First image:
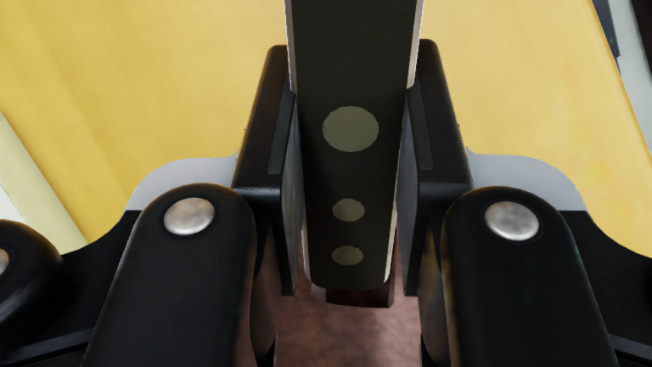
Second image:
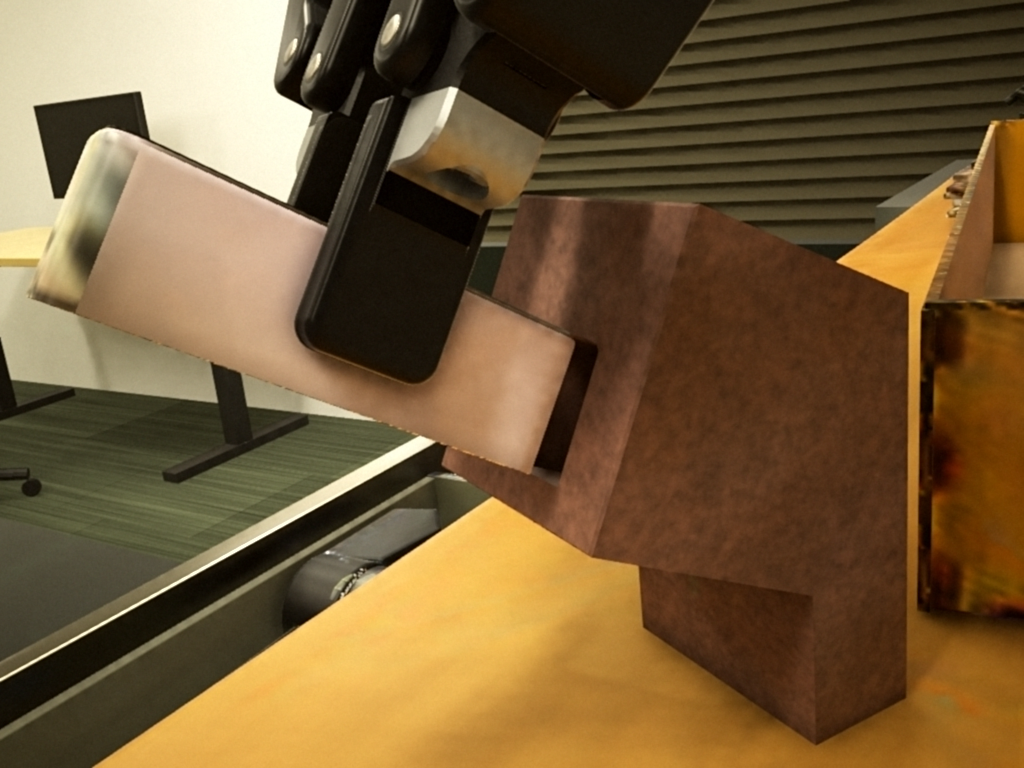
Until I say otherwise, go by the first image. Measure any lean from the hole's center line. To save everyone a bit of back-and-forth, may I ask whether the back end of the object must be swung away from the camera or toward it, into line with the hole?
Away
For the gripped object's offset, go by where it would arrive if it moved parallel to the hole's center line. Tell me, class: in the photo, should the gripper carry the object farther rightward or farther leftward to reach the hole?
It should carry it farther rightward.
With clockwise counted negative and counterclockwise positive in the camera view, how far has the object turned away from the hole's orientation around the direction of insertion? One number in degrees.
+5°
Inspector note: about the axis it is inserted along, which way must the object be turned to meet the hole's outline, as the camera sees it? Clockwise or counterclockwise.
clockwise
